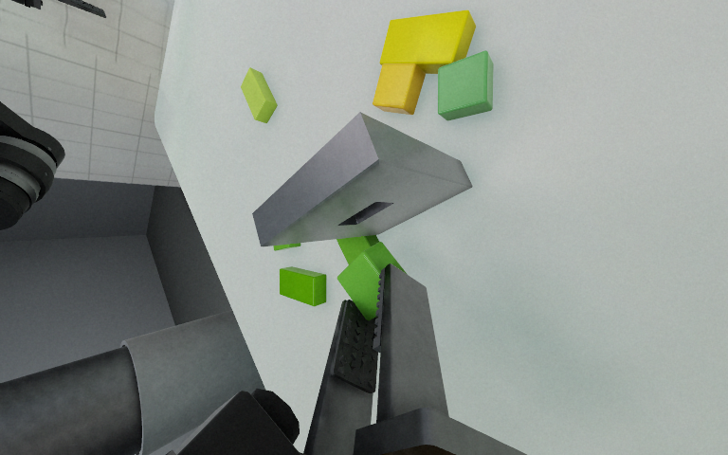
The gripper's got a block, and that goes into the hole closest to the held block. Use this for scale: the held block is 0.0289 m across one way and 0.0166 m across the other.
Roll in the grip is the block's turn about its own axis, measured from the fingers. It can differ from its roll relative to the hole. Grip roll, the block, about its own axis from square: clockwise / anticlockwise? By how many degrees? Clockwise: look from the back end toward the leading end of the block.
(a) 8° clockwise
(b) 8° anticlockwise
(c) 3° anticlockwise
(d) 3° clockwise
b

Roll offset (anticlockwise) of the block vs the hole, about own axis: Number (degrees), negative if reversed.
7

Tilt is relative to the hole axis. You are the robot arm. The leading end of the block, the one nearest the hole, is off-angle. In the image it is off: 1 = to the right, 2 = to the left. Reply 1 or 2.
2
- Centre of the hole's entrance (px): [365, 214]
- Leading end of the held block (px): [357, 259]
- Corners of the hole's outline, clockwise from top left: [336, 225], [375, 201], [394, 202], [356, 224]
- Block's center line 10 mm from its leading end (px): [369, 274]
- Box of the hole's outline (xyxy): [336, 201, 394, 225]
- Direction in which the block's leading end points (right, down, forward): [-0.60, -0.77, 0.20]
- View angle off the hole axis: 75°
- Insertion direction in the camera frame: [-0.33, -0.92, 0.22]
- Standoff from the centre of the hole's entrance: 21.7 mm
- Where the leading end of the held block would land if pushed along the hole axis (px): [345, 222]
